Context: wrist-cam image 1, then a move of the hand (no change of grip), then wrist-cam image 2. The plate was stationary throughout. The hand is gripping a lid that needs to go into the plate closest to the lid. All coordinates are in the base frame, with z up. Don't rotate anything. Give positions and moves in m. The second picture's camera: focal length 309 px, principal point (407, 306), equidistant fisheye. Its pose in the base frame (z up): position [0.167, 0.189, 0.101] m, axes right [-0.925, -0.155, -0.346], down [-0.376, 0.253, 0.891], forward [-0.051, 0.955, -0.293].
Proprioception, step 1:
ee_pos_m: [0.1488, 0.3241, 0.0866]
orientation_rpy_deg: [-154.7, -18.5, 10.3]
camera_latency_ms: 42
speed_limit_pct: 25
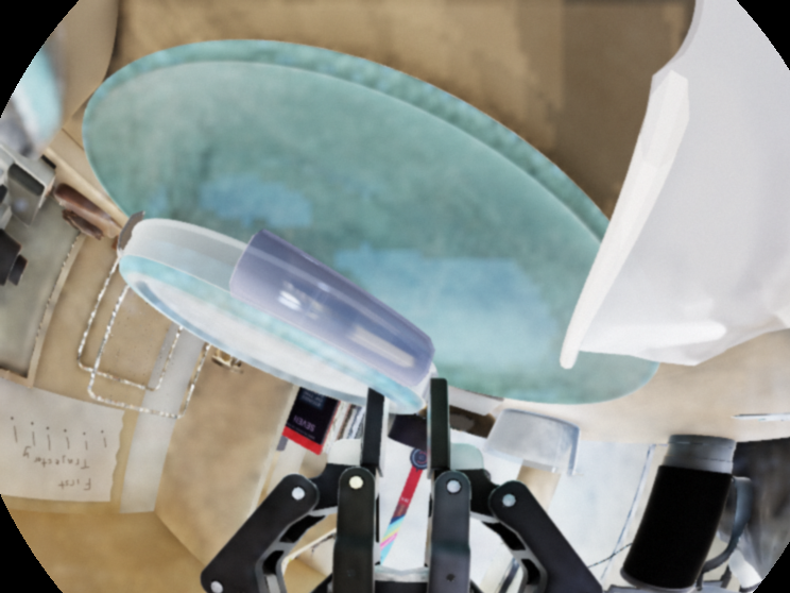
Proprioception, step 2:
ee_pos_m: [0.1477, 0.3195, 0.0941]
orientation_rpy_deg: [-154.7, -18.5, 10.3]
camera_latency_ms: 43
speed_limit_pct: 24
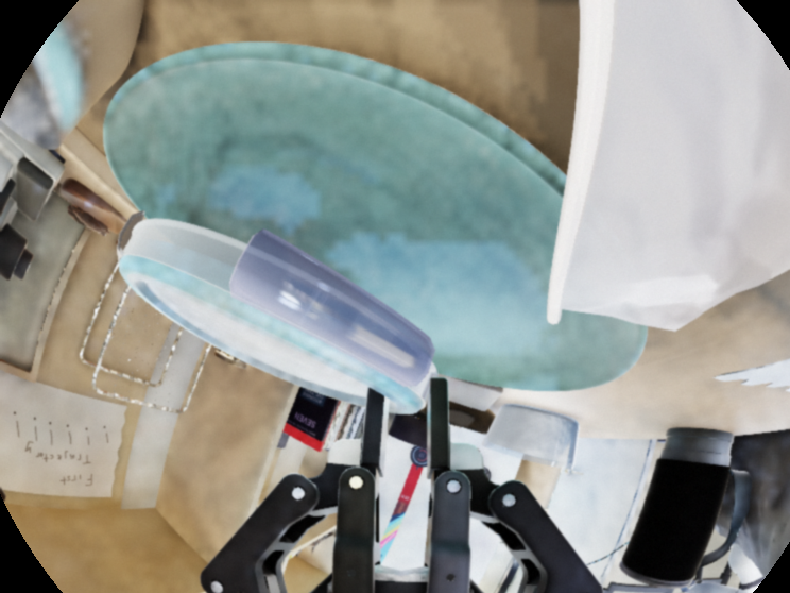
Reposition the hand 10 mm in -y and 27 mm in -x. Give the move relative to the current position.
[-0.0270, -0.0100, 0.0000]

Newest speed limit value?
24%
